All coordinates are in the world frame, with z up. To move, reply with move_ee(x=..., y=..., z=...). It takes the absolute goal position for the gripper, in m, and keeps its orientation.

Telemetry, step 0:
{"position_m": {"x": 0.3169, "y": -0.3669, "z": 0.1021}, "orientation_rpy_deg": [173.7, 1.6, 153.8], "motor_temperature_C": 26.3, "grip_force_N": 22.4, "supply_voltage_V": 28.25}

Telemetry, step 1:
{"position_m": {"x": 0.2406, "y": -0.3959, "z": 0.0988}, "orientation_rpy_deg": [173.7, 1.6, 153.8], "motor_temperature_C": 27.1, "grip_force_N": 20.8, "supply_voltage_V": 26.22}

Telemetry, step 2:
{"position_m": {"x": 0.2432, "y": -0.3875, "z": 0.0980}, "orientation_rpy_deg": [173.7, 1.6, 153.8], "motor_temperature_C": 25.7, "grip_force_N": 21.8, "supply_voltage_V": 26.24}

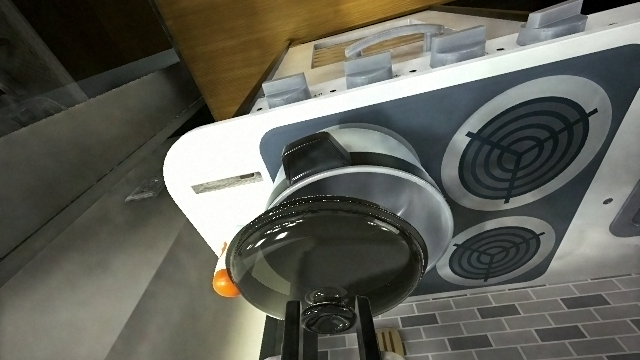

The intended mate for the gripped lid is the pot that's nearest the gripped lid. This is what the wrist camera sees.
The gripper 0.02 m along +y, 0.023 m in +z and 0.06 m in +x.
move_ee(x=0.3032, y=-0.3675, z=0.1210)
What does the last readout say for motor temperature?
25.7 C
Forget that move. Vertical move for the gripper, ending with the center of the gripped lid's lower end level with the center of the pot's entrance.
move_ee(x=0.2432, y=-0.3875, z=0.0903)
